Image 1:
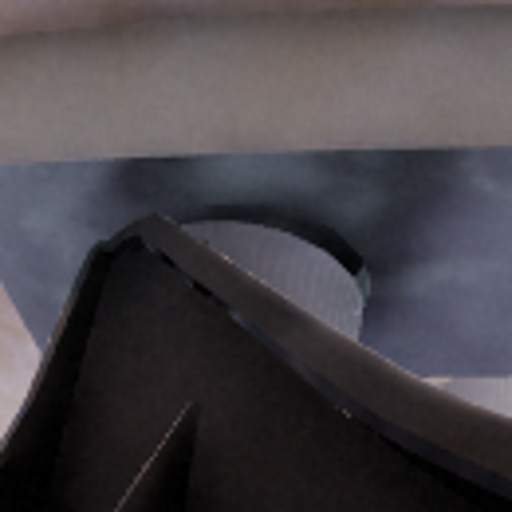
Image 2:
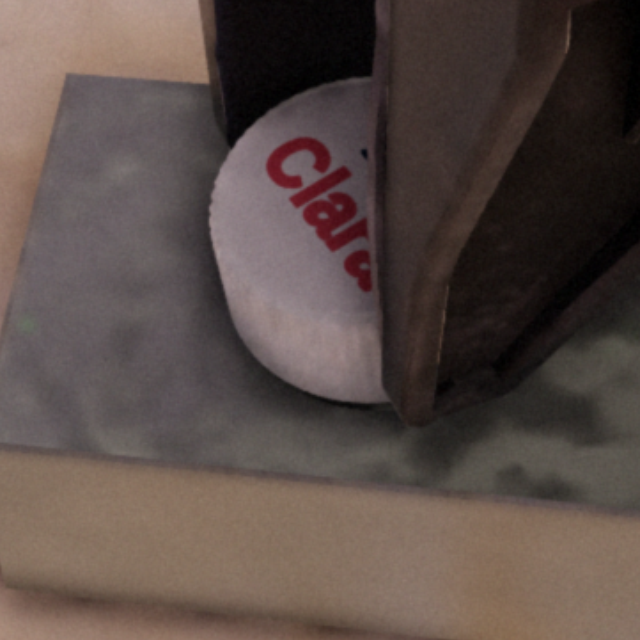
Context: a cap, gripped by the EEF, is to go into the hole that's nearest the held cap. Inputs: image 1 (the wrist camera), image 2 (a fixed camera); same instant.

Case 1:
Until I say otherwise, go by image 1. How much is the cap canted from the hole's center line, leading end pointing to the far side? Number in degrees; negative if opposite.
-4
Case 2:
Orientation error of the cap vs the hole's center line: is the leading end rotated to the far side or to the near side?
Near side
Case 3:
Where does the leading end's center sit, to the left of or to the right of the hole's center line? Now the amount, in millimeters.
0 mm
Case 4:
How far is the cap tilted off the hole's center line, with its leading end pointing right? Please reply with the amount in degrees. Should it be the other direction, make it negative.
+5
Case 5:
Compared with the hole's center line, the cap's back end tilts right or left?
Left
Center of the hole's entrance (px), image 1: (252, 283)
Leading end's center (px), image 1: (248, 295)
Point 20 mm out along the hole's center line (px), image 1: (235, 413)
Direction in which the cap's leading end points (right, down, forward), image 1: [0.17, -0.81, 0.57]
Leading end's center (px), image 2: (378, 270)
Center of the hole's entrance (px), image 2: (382, 280)
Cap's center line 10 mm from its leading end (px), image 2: (366, 212)
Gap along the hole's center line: 2 mm
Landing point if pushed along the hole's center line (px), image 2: (378, 281)
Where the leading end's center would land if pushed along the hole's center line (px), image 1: (249, 284)
